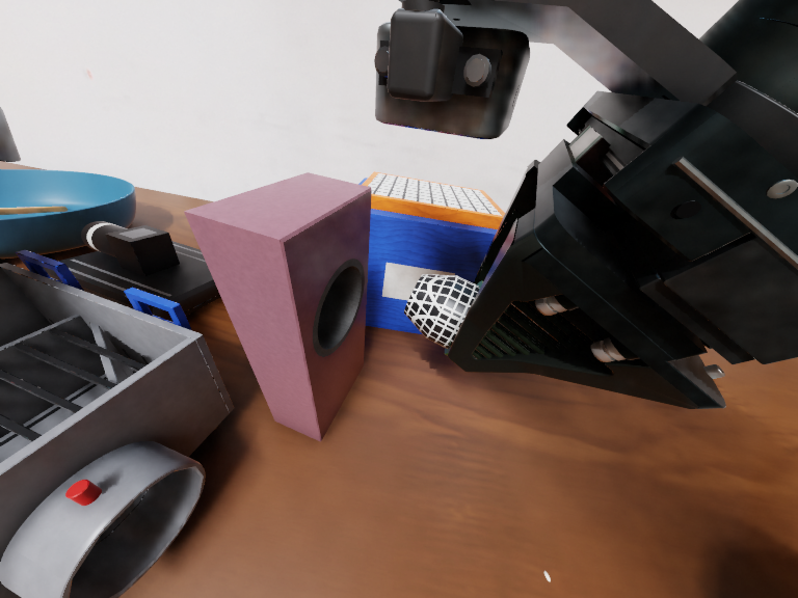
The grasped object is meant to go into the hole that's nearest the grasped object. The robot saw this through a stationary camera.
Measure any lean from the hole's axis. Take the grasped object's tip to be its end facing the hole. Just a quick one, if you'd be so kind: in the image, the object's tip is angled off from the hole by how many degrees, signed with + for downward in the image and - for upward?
-9°

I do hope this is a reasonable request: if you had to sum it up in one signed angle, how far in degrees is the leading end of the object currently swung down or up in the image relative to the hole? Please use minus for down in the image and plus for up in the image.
+9°

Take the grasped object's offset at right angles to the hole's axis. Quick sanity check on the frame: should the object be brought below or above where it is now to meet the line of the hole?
Below

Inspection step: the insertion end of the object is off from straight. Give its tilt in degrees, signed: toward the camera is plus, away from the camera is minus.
3°

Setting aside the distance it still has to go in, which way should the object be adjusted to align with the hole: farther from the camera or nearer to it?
Nearer

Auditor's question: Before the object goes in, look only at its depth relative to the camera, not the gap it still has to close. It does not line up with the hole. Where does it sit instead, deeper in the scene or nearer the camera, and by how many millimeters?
Deeper in the scene, 18.7 mm

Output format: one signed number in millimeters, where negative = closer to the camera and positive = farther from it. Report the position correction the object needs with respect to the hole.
-18.7
